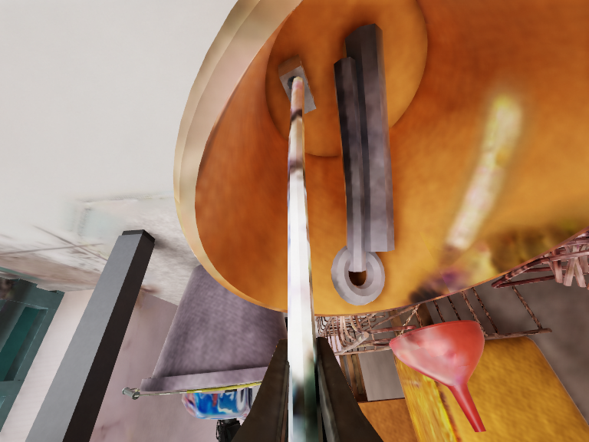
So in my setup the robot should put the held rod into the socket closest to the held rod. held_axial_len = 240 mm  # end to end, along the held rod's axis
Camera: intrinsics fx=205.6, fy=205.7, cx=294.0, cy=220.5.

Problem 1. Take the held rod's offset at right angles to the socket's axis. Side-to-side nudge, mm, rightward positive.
-3.9 mm

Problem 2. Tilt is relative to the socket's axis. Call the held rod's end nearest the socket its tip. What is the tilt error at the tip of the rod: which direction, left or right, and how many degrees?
Right, 5°
